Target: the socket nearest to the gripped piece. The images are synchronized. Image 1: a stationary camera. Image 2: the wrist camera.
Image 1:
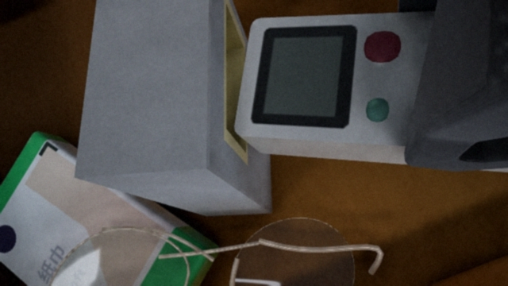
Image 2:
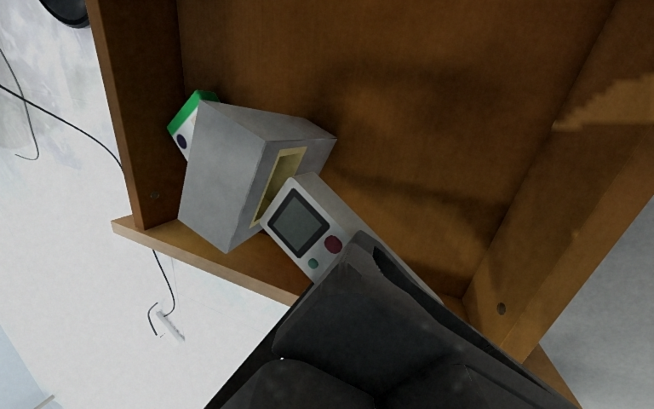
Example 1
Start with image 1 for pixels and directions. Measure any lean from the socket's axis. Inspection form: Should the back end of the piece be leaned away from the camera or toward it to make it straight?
The back end should be leaned 10° away from the camera.

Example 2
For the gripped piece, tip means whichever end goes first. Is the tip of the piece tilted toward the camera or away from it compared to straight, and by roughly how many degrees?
Away from the camera, 10°

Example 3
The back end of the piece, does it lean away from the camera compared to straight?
No

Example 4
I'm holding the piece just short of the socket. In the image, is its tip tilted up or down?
Up

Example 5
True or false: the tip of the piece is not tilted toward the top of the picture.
False

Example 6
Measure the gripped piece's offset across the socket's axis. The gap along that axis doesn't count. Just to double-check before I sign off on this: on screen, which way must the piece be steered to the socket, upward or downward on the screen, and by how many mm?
Upward, 3.0 mm

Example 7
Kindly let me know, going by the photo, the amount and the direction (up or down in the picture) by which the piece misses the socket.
Down, 3.0 mm

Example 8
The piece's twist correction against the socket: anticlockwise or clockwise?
The twist correction is clockwise.

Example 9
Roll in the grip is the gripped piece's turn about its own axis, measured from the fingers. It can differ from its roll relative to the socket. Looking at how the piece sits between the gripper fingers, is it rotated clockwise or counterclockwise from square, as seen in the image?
Counterclockwise

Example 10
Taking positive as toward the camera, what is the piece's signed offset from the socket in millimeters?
+1.2 mm
